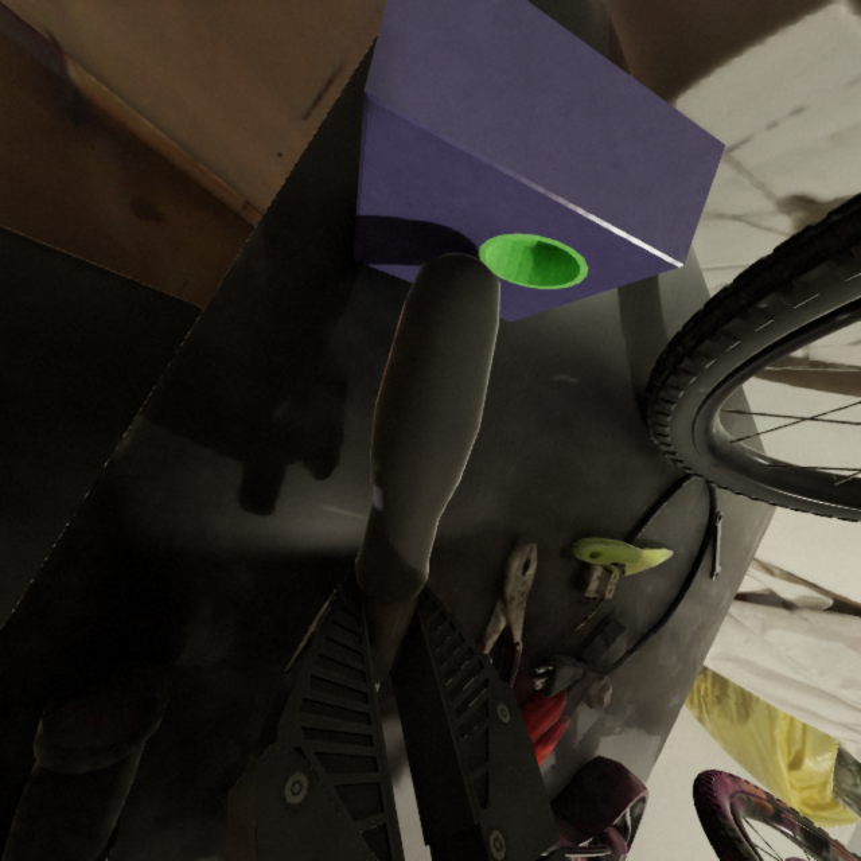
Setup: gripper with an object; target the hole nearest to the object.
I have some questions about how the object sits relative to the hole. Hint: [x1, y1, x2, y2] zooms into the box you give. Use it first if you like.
[230, 170, 690, 630]
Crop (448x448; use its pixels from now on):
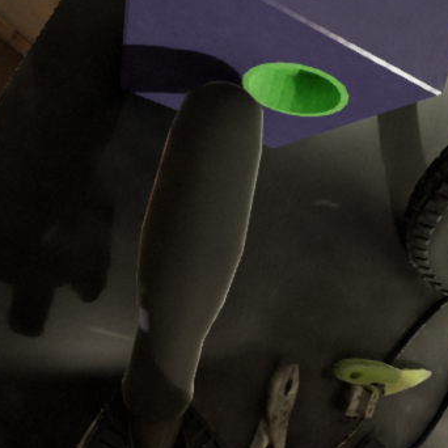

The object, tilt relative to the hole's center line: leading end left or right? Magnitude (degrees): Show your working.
Leading end at (228, 91)
50 mm back along its center line: (188, 244)
If it were straight, that would be at (184, 243)
The difference has a component of 3.6 px right
At about 3.03 px/mm, that's 3.6 / 3.03 = 1.2 mm
Its tail end leans asin(1.2 / 50) = 1° that way, so its leading end points left
=> Left, 1 degree
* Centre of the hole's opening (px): (292, 93)
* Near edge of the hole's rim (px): (305, 69)
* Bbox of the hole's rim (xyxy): [248, 67, 340, 113]
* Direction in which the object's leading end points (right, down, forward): [0.26, -0.96, -0.09]
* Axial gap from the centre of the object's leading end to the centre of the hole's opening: 5.0 mm
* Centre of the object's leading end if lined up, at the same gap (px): (288, 108)
